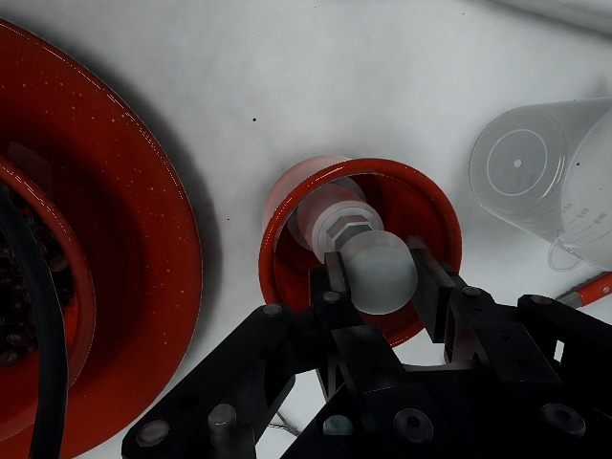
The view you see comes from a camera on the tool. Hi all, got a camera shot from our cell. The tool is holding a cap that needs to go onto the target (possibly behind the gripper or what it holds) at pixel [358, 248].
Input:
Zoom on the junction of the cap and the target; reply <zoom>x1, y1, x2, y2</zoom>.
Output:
<zoom>310, 220, 440, 350</zoom>
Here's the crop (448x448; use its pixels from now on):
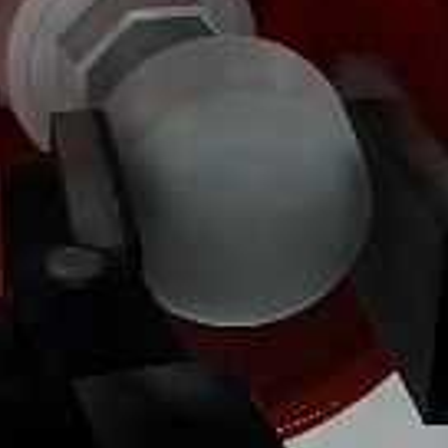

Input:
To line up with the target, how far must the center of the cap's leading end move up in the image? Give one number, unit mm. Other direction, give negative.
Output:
+2.3

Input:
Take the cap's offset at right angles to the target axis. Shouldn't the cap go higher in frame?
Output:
Yes

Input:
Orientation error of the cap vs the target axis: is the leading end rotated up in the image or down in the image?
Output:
up

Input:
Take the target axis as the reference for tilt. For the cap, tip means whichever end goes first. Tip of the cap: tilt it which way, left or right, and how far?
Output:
8° to the left

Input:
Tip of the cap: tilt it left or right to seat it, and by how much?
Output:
Left by 8°
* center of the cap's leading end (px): [219, 158]
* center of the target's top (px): [168, 97]
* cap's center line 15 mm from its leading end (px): [244, 217]
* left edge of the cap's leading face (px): [87, 158]
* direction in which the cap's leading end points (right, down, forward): [-0.03, -0.35, 0.94]
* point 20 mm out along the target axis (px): [217, 151]
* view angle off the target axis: 26°
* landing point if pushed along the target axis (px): [177, 112]
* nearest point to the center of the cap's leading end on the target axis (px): [209, 141]
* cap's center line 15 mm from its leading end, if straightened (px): [262, 207]
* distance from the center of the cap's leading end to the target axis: 2.6 mm
